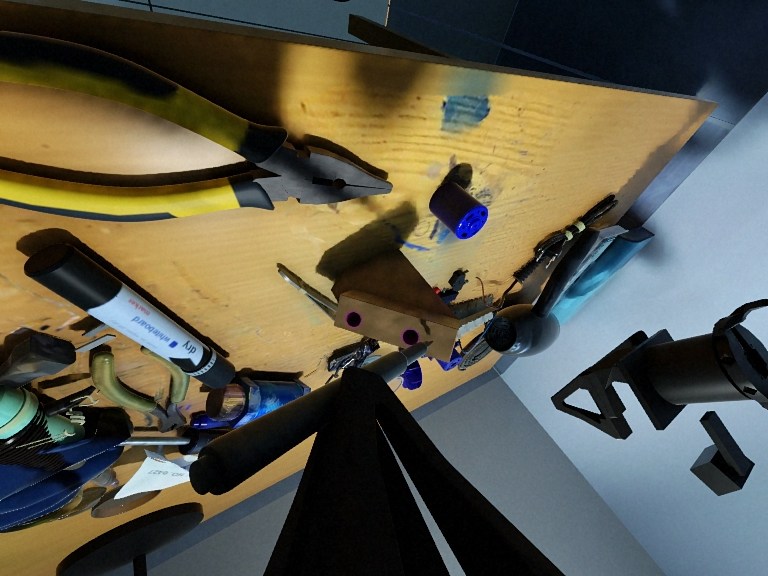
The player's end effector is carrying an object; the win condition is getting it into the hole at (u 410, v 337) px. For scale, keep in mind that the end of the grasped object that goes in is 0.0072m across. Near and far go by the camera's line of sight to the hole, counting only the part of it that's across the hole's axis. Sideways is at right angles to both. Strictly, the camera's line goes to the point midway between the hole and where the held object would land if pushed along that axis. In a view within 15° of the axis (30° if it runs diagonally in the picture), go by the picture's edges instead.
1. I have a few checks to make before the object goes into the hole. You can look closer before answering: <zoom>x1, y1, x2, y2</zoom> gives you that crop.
<zoom>390, 310, 500, 420</zoom>
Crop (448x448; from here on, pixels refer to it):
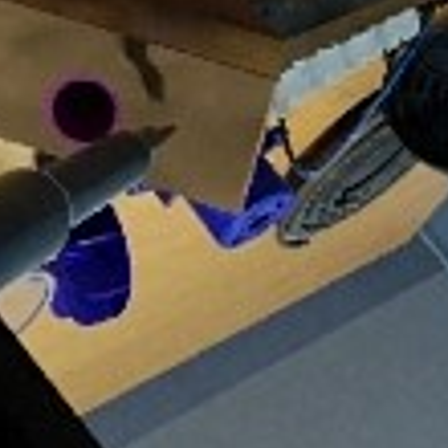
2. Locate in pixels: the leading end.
(171, 130)
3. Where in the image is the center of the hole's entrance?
(83, 111)
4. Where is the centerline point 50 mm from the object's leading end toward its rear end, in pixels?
(19, 219)
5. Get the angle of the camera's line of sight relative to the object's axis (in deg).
22°
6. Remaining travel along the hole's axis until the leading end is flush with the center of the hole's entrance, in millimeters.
2.1 mm
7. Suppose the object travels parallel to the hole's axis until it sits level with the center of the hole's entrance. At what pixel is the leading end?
(172, 126)
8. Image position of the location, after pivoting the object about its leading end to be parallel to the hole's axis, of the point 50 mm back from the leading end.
(123, 273)
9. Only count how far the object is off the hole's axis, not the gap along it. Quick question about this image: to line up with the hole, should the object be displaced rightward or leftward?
It should be displaced leftward.
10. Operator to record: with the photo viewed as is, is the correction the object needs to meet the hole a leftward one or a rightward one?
Leftward
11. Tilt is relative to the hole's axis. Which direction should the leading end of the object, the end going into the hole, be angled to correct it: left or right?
left
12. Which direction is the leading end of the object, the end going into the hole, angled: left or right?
right
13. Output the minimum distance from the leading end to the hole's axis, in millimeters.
13.1 mm
